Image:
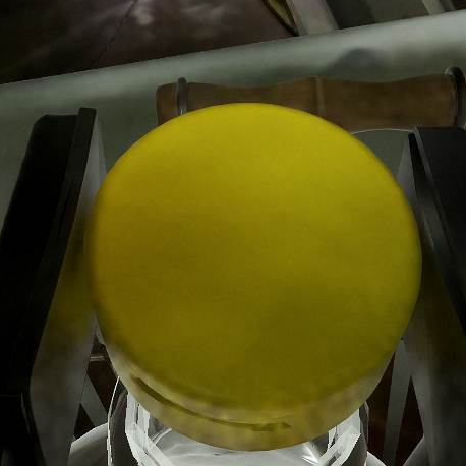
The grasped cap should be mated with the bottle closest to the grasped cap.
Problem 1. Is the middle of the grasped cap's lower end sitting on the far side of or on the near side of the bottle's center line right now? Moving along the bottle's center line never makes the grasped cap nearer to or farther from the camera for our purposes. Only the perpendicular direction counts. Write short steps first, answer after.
Leading end at (248, 299), bottle at (242, 383)
Gap along the axis ≈ 7.0 mm
Pushed straight on, it lands at (245, 322)
Its miss has a component of 60.6 px to the far side
Scale that way ≈ 7.95 px/mm
Offset = 60.6 / 7.95 = 7.6 mm
Answer: far side
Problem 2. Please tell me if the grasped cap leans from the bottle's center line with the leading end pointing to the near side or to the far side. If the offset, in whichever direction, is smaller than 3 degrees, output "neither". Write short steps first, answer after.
If it were straight, the grasped cap would be seen about 24° from end-on
It's seen about 23° from end-on
Its tail end leans 24 - 23 = 1° to the near side, so its leading end points to the far side
Answer: neither
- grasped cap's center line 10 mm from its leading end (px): (251, 263)
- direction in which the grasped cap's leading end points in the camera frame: [-0.01, 0.52, 0.86]
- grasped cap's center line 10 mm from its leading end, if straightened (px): (252, 261)
